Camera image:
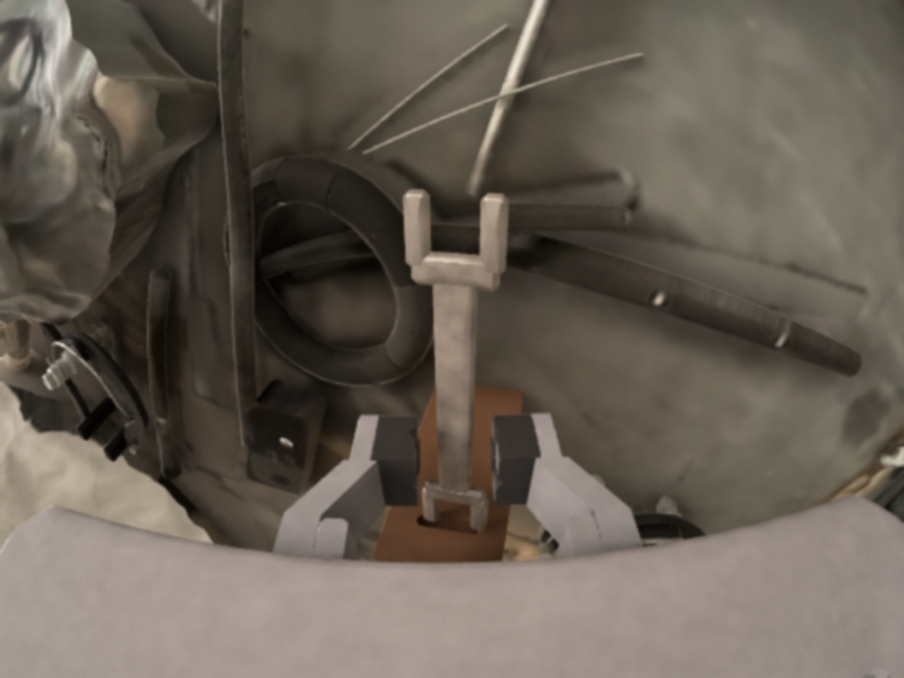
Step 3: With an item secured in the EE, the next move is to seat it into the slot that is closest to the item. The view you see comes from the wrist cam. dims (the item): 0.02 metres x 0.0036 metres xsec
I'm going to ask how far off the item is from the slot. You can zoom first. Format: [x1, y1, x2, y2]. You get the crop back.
[330, 340, 560, 570]
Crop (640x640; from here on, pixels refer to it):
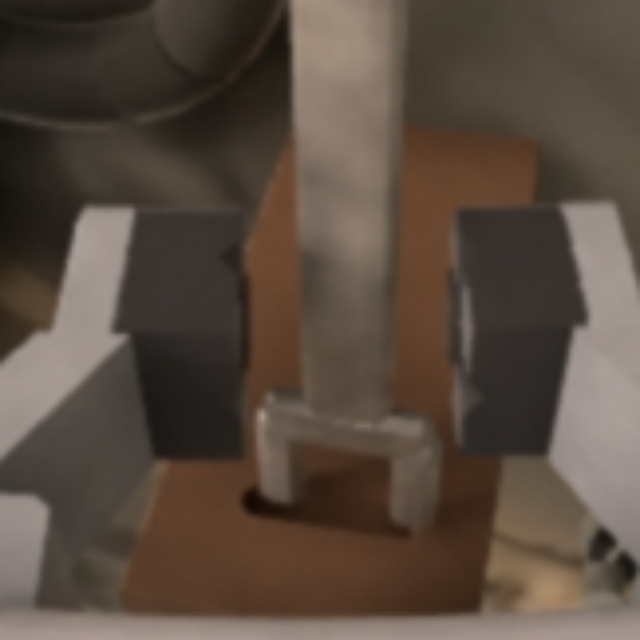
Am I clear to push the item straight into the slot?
No. Twist the item 2 degrees counterclockwise, as seen from its back end. Shift the item 2.0 mm left. Then guide it straight in.
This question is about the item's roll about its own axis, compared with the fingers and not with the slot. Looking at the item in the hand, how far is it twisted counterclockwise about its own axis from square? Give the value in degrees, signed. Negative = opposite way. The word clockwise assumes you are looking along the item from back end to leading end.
-14
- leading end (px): (347, 508)
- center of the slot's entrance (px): (330, 512)
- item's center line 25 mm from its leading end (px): (347, 370)
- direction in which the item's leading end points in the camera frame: [0.00, 0.85, 0.53]
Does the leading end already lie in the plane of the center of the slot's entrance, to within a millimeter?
yes
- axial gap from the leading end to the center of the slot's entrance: 0.7 mm
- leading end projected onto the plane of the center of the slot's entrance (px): (347, 511)
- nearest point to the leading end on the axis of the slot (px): (330, 508)
